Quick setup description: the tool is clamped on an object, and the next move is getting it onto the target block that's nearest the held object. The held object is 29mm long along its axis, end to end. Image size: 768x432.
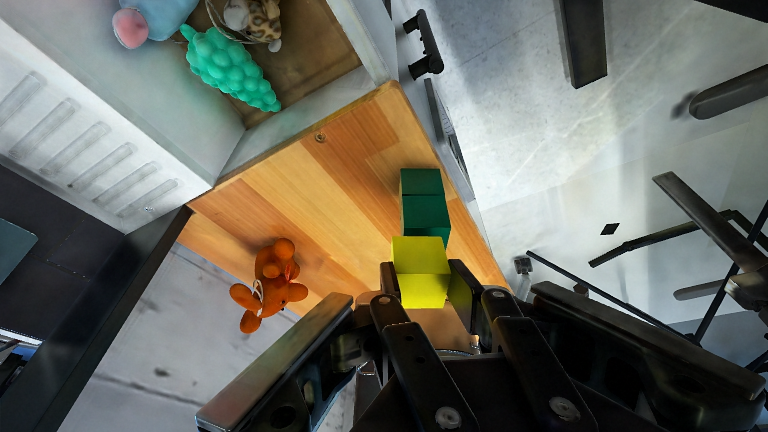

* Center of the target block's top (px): [425, 242]

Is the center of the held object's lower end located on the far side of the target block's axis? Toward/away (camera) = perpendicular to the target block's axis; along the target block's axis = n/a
No
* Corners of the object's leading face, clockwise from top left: [391, 235], [441, 236], [435, 270], [389, 270]
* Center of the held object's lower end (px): [414, 253]

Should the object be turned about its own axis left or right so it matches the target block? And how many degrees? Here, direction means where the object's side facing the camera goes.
Left, 1.6 degrees
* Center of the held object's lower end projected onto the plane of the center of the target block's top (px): [413, 240]
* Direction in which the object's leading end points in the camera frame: [-0.03, -0.60, 0.80]

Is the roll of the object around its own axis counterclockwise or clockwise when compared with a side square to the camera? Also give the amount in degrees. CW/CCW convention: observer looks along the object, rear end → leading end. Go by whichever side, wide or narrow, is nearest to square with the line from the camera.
Clockwise, 11.4 degrees

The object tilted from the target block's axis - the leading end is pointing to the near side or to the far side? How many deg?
Far side, 8.5 degrees

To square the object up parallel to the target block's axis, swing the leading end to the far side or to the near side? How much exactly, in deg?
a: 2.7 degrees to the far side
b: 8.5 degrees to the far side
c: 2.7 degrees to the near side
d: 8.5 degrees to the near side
d
